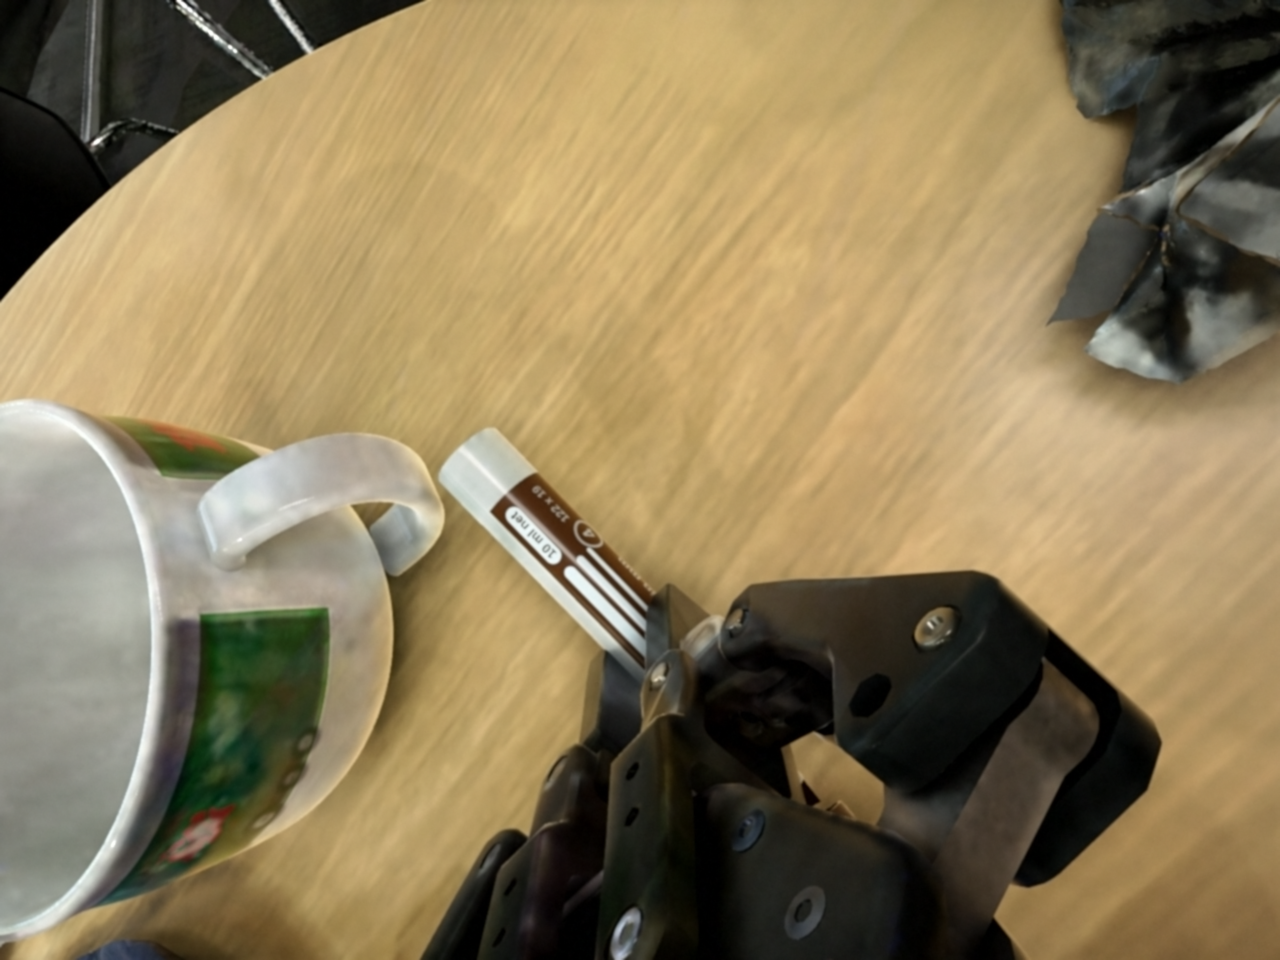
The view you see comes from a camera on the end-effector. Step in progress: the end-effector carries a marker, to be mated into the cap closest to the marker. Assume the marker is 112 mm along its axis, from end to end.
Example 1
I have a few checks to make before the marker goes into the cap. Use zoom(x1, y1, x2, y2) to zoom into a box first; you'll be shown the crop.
zoom(770, 760, 900, 890)
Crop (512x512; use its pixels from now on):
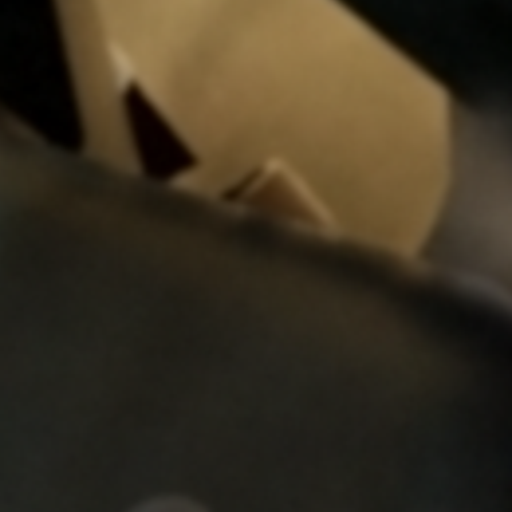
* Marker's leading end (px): (180, 190)
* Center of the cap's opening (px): (170, 241)
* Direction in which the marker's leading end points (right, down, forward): [0.70, 0.70, -0.12]
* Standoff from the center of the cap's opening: 2 mm
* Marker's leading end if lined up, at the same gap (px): (149, 212)
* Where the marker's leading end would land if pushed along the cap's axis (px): (200, 219)
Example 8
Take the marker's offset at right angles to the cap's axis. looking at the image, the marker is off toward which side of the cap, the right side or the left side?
the right side
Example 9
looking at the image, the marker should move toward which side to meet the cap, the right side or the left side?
the left side
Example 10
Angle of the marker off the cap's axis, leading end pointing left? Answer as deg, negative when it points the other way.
-9
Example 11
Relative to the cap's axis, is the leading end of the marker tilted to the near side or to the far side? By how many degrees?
Far side, 13°
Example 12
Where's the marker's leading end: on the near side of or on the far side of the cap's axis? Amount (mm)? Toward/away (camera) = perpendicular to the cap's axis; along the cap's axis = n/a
Can't tell exactly from this view: somewhere between 10 mm to the near side and 4 mm to the far side. I'd look again from closer, or from another side.
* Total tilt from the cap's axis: 16°
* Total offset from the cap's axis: 2 mm
